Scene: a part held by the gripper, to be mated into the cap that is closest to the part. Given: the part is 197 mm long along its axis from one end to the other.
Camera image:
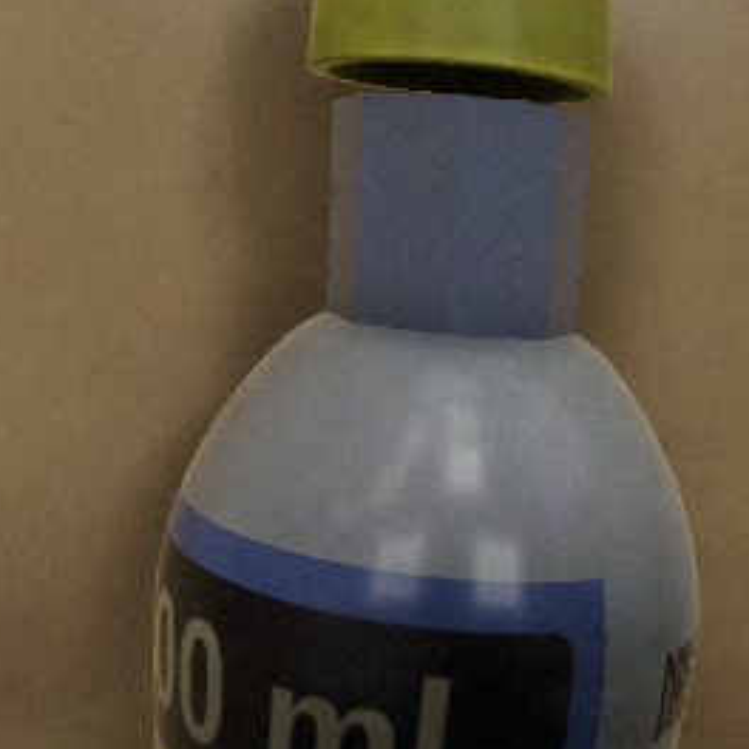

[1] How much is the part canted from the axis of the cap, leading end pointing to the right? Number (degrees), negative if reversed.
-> -1

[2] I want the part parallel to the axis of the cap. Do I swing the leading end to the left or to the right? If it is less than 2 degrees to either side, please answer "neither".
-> neither

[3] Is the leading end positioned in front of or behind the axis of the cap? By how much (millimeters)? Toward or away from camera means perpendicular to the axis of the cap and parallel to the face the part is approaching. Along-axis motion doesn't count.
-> Unclear from this view: somewhere between 5.0 mm in front and 7.0 mm behind. I'd look again from closer, or from another side.

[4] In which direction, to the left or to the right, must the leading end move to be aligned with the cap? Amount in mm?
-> left, 0.5 mm
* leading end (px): (461, 107)
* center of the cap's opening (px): (458, 81)
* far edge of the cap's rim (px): (458, 95)
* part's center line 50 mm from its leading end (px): (433, 536)
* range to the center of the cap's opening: 12.9 cm
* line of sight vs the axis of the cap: 83 degrees
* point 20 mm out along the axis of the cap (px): (446, 254)
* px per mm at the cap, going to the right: 9.1
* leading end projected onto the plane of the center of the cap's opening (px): (462, 80)
